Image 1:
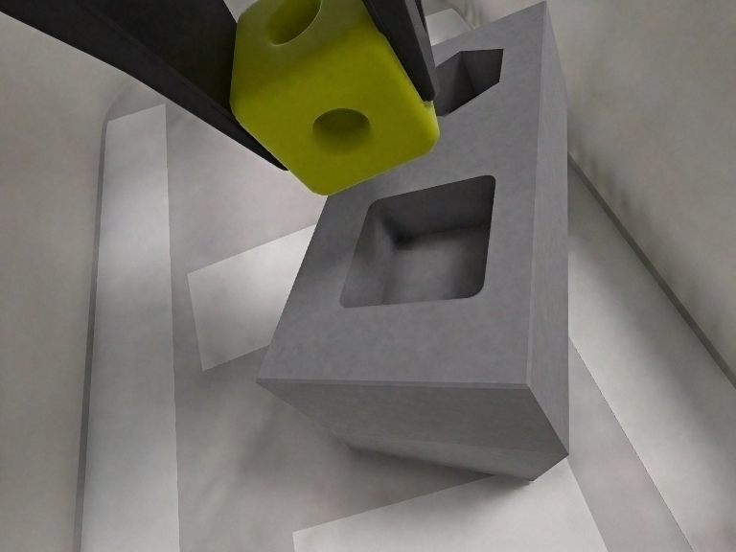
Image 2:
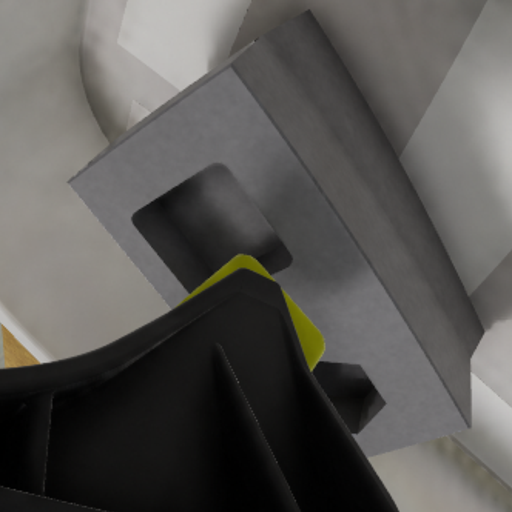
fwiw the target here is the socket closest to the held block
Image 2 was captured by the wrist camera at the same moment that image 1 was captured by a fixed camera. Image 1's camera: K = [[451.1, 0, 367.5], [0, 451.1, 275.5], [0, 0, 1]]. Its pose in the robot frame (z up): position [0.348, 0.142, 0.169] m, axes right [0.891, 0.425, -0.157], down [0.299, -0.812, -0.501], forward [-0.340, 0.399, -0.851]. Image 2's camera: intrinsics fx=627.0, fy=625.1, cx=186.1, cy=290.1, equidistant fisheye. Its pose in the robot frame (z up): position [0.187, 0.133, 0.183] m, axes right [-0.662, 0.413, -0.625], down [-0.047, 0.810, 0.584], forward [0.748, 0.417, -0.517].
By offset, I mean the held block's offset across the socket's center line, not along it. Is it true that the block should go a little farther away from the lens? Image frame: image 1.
No

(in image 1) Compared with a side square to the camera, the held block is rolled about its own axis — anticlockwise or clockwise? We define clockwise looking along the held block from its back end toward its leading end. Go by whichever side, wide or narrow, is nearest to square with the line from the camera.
Clockwise

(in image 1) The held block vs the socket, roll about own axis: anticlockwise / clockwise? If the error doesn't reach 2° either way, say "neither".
Anticlockwise

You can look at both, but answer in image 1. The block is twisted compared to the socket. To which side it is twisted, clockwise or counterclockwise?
Counterclockwise

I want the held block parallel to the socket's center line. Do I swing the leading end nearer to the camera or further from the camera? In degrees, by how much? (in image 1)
12.2° nearer

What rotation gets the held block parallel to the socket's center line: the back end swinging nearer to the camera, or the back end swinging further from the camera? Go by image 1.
Further
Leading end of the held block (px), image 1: (372, 129)
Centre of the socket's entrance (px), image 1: (416, 240)
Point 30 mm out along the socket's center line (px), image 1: (355, 147)
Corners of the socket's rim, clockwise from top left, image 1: (370, 200), (496, 172), (482, 296), (336, 308)
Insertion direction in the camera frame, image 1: [0.48, 0.58, 0.66]
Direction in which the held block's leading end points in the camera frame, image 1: [0.47, 0.39, 0.79]
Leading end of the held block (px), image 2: (251, 325)
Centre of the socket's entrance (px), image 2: (210, 239)
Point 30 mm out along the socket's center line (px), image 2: (173, 298)
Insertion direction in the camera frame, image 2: [0.33, -0.56, 0.76]
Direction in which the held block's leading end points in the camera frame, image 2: [0.49, -0.40, 0.77]
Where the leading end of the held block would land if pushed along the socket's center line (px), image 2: (268, 283)
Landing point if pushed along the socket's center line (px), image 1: (407, 187)
